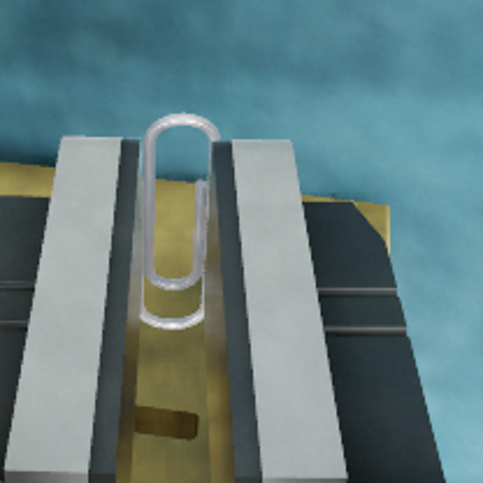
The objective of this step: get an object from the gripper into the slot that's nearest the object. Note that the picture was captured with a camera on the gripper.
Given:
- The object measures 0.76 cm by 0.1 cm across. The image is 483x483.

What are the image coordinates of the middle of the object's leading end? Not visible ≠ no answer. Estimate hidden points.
[171, 327]

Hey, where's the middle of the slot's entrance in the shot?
[150, 420]

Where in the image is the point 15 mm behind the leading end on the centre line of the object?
[174, 226]

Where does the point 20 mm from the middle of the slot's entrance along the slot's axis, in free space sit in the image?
[153, 273]

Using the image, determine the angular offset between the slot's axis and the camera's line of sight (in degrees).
42°

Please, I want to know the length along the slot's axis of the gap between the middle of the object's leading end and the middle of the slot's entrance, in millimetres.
12 mm

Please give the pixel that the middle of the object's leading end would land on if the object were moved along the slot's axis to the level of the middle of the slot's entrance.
[168, 409]

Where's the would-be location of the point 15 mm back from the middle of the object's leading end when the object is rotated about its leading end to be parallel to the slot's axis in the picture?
[175, 207]

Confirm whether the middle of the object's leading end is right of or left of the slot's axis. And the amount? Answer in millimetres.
Right, 2 mm

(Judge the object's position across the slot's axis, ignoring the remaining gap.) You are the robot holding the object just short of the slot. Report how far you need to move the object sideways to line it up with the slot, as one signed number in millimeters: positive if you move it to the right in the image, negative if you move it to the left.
-2 mm

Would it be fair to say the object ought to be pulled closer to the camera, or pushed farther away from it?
pulled

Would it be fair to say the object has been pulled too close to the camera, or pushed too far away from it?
pushed

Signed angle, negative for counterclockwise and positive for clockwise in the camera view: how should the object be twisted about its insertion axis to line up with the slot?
9°

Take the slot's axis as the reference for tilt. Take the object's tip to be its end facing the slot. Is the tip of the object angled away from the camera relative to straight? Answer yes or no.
yes
